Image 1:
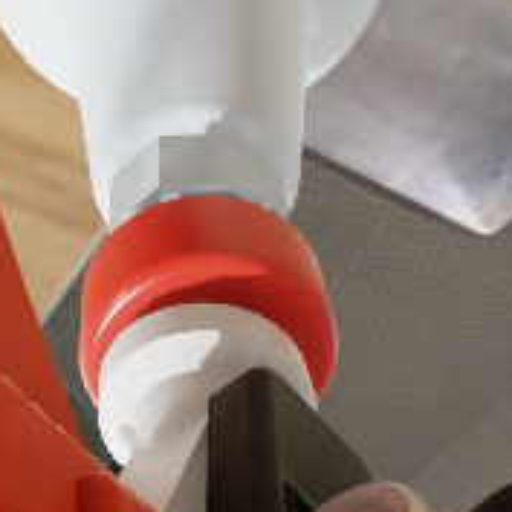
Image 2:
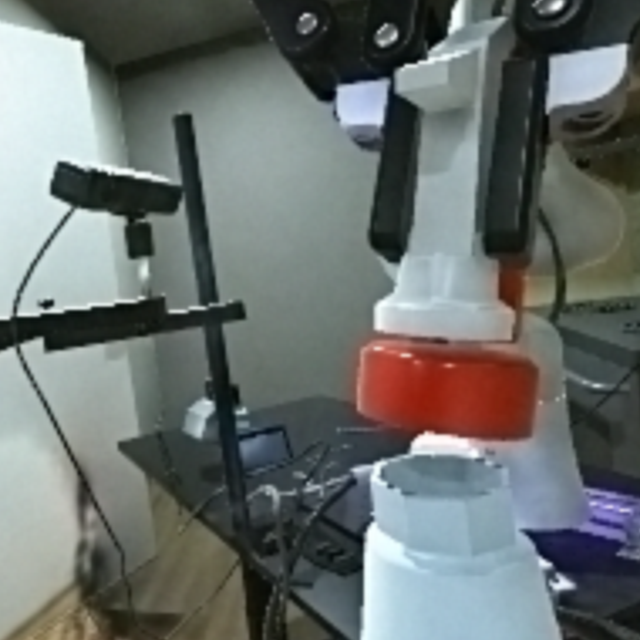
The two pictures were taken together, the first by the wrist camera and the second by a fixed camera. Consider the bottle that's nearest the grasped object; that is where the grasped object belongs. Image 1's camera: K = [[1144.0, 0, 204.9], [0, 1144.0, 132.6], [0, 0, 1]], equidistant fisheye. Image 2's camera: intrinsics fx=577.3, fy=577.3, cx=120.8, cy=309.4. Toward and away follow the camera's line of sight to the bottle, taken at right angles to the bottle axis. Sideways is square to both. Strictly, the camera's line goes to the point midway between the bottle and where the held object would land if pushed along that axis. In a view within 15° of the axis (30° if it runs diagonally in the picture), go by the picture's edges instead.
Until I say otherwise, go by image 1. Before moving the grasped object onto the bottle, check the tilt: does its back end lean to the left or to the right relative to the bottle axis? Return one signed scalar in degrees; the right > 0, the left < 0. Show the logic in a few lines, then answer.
Leading end at (203, 300)
10 mm back along its center line: (208, 344)
If it were straight, that would be at (205, 355)
The difference has a component of 2.9 px to the right
At about 7.72 px/mm, that's 2.9 / 7.72 = 0.4 mm
Its back end leans asin(0.4 / 10) = 2° that way, so its leading end points to the left
Answer: 2
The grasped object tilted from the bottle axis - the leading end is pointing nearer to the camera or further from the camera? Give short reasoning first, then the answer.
If it were straight, the grasped object would be seen about 46° from end-on
It's seen about 35° from end-on
Its back end leans 46 - 35 = 11° nearer to the camera, so its leading end points further from the camera
Answer: further
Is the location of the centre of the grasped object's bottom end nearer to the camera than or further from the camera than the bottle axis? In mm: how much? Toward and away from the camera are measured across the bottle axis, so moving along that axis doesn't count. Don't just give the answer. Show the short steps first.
Image 1: leading end at (203, 300), bottle at (199, 251)
Image 2: leading end at (439, 419), bottle at (438, 473)
Let g be the gap along the axis, d the offset away from image 1's camera, and s the offset to the right in image 1
s ≈ 0.1 mm
In image 1 it looks 6.7 mm out along the axis: 0.69 g + 0.72 d = 6.7
In image 2 it looks 11.3 mm out along the axis: 0.93 g - 0.23 d - 0.27 s = 11.3
Solving: g = 11.7 mm, d = -1.9 mm
Answer: nearer, 1.9 mm
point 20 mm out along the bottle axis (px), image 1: (205, 355)
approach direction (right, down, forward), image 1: [-0.04, -0.61, 0.79]
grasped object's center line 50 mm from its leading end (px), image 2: (459, 183)
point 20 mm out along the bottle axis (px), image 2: (427, 382)
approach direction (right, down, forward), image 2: [0.15, 0.99, 0.06]
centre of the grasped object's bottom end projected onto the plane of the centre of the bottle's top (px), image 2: (445, 471)
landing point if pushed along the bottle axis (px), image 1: (200, 242)
